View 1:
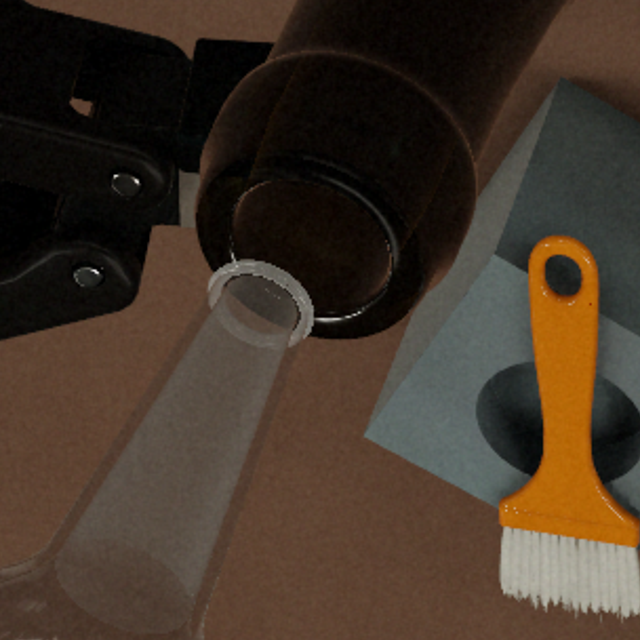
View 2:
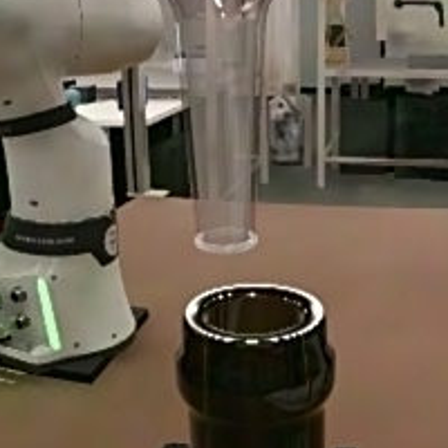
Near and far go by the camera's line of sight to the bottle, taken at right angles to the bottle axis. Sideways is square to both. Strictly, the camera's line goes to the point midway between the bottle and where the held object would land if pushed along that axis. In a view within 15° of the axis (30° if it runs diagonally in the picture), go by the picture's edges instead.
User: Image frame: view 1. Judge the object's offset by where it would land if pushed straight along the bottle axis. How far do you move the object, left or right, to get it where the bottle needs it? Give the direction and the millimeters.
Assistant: 2 mm right
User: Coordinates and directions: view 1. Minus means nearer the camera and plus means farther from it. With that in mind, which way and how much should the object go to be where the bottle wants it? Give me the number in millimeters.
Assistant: +4 mm
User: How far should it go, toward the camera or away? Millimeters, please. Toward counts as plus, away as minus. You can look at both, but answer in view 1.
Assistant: -4 mm
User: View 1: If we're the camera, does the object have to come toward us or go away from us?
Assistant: away from us
